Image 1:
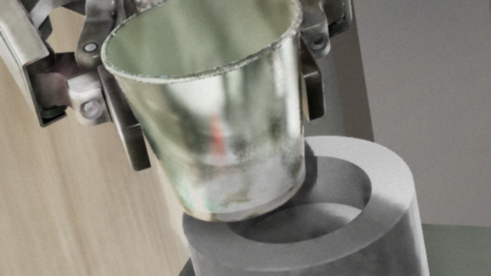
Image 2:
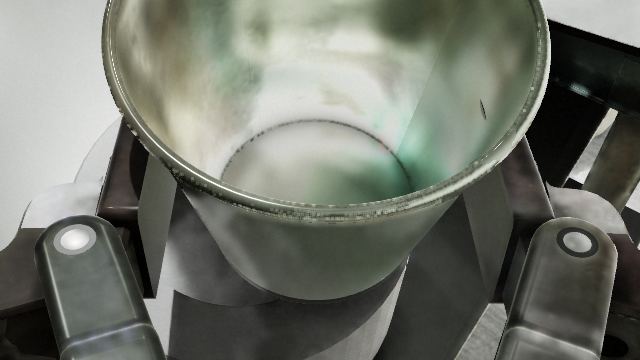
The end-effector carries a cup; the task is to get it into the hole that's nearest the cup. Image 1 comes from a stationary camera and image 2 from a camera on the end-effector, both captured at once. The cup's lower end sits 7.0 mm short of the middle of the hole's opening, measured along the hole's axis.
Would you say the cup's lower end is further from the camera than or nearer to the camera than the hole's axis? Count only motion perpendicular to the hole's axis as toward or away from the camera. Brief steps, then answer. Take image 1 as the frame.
Image 1: lower end at (242, 187), hole at (296, 197)
Image 2: lower end at (315, 209), hole at (242, 200)
Let g be the gap along the axis, d the offset away from image 1's camera, and s the offset to the right in image 1
s ≈ -18.1 mm
In image 1 it looks 7.7 mm out along the axis: 0.84 g + 0.54 d + 0.01 s = 7.7
In image 2 it looks -4.0 mm out along the axis: 0.52 g - 0.82 d + 0.24 s = -4.0
Solving: g = 6.9 mm, d = 3.9 mm
Answer: further
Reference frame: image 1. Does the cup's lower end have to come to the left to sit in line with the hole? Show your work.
Lower end at (242, 187), hole at (296, 197)
Gap along the axis ≈ 7.0 mm
Pushed straight in, it lands at (246, 203)
Its miss has a component of 50.5 px to the left
Scale that way ≈ 2.79 px/mm
Offset = 50.5 / 2.79 = 18.1 mm
Answer: no
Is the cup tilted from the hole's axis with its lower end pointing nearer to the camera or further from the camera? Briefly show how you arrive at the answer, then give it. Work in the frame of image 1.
Lower end at (242, 187)
50 mm back along its center line: (210, 64)
If it were straight, that would be at (212, 66)
The difference has a component of 2.8 px further from the camera
At about 1.34 px/mm, that's 2.8 / 1.34 = 2.1 mm
Its upper end leans asin(2.1 / 50) = 2° that way, so its lower end points nearer to the camera
Answer: nearer
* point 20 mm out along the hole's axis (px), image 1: (286, 151)
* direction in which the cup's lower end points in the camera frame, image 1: [0.21, 0.86, 0.47]
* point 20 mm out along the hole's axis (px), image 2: (237, 153)
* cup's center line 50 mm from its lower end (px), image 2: (323, 72)
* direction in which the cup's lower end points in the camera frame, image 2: [-0.03, 0.50, 0.86]
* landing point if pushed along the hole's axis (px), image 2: (314, 224)
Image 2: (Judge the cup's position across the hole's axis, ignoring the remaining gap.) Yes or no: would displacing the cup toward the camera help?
No
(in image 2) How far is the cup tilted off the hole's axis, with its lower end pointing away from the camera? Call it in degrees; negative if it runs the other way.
2
